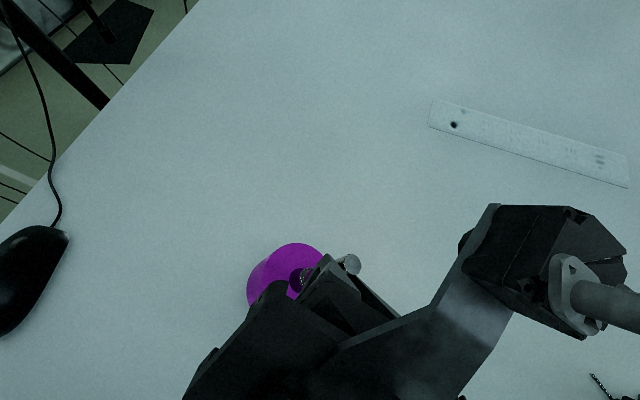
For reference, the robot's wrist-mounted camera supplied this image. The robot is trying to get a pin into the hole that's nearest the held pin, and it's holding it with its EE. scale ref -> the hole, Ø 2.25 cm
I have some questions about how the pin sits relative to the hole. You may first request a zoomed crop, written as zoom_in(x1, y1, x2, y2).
zoom_in(280, 240, 380, 340)
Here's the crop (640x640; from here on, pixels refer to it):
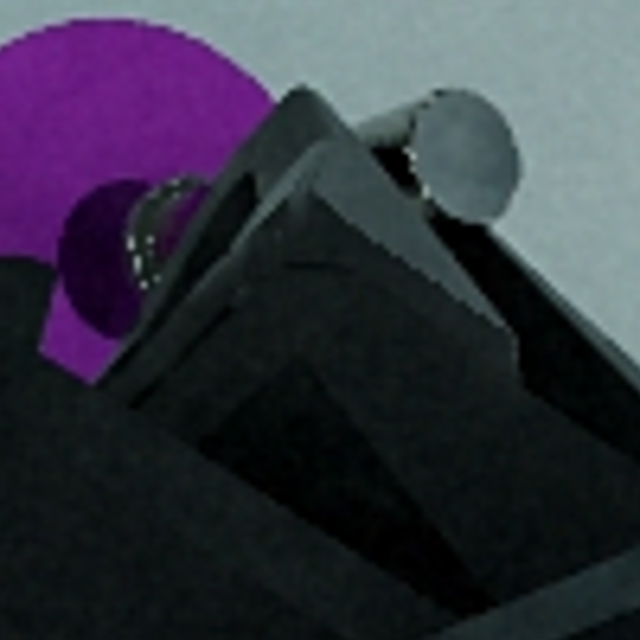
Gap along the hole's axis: 20.3 mm
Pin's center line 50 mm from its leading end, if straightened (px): (390, 175)

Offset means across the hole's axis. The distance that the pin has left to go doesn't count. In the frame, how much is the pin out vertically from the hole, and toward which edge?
1.7 mm, toward the bottom edge
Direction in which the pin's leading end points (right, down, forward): [-0.47, 0.40, 0.79]
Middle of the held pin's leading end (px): (187, 251)

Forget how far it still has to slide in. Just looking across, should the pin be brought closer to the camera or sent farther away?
farther away
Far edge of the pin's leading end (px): (247, 229)
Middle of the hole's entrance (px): (131, 259)
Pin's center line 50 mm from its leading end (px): (390, 182)
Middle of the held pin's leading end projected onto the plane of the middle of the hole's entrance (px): (124, 275)
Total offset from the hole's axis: 2.4 mm
